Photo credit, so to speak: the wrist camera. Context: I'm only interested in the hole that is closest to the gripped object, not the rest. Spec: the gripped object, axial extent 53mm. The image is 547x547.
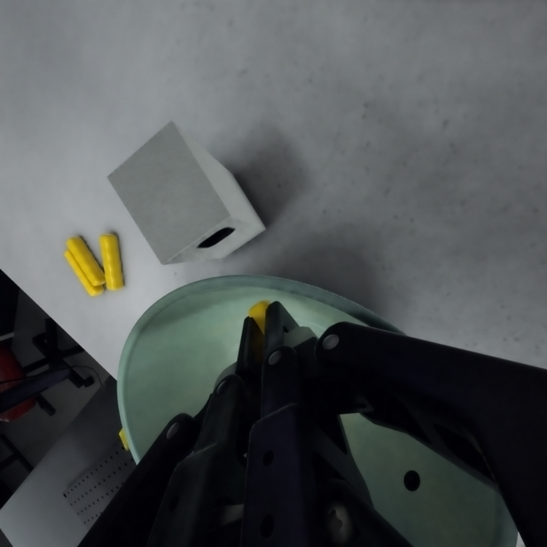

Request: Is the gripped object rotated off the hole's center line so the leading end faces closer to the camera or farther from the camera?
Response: farther

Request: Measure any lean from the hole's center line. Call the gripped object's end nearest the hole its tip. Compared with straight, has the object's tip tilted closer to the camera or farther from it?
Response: Farther from the camera.

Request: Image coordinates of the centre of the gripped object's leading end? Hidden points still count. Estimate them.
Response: (256, 303)

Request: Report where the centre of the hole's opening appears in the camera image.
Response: (216, 238)

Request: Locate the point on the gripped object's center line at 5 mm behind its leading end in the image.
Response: (262, 312)

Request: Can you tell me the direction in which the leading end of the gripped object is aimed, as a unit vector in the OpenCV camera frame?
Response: [-0.56, -0.82, 0.11]

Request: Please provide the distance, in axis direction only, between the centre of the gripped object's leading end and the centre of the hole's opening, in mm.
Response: 37.9 mm

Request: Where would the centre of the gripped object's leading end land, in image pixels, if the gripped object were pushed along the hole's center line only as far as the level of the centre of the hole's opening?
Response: (216, 239)
